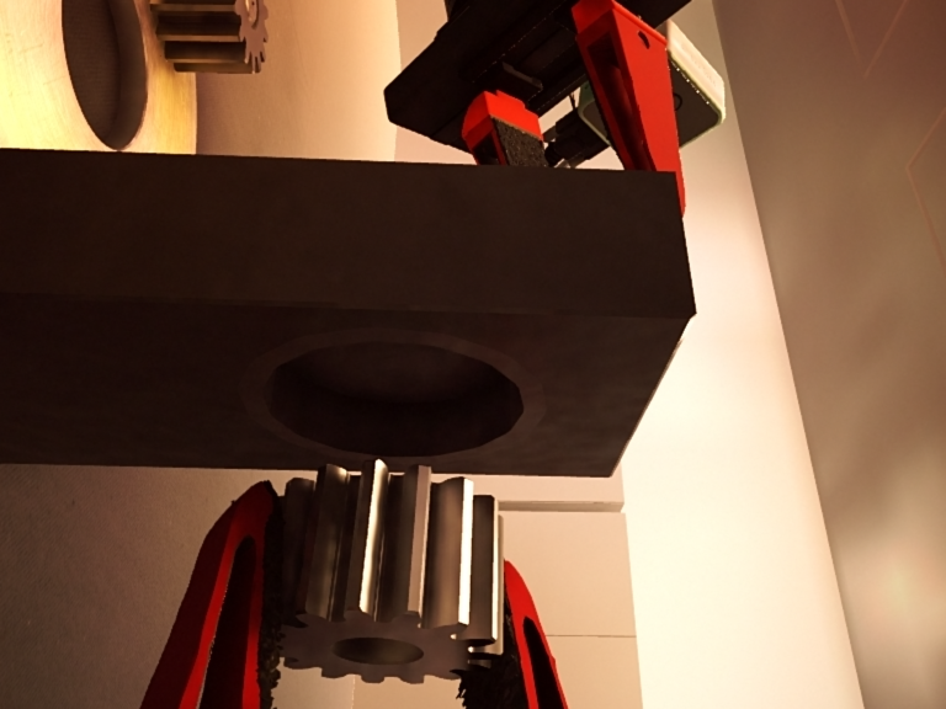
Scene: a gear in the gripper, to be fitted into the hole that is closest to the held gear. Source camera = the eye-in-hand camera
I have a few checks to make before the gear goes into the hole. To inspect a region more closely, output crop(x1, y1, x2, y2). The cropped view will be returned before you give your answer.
crop(20, 159, 570, 709)
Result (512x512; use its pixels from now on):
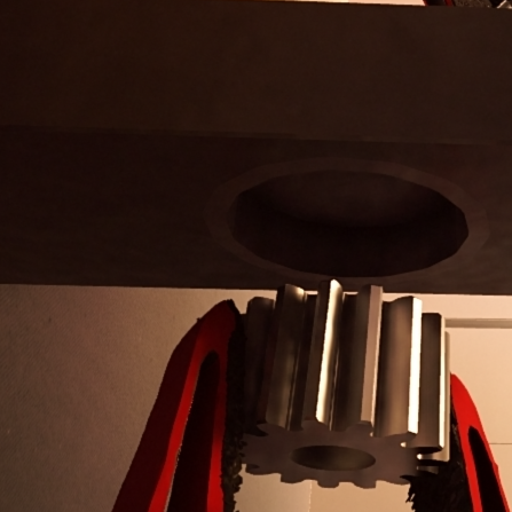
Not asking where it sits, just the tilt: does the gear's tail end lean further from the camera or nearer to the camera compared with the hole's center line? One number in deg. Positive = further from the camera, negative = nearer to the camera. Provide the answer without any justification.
-6.1
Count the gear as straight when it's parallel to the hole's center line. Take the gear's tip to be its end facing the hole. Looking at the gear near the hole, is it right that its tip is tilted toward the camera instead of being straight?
No
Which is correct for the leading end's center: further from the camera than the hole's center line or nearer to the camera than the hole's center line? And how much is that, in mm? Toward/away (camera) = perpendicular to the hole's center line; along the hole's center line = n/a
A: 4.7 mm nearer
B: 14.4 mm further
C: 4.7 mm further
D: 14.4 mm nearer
B
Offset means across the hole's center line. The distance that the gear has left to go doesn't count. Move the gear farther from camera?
No
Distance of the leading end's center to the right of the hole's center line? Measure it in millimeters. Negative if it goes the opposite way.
0.4
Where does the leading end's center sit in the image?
(344, 330)
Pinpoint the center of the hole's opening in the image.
(348, 231)
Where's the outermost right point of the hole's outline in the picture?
(467, 237)
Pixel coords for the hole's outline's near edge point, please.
(352, 170)
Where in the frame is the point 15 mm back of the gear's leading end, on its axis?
(337, 403)
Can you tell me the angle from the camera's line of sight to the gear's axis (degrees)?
65.3
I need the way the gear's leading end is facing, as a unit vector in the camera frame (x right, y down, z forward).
[0.03, -0.81, 0.59]
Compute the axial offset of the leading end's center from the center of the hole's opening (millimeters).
15.0
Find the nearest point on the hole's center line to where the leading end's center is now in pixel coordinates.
(344, 304)
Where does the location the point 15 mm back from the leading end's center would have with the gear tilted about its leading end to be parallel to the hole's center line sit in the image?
(340, 405)
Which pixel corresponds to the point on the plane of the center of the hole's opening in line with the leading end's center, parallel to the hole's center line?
(348, 261)
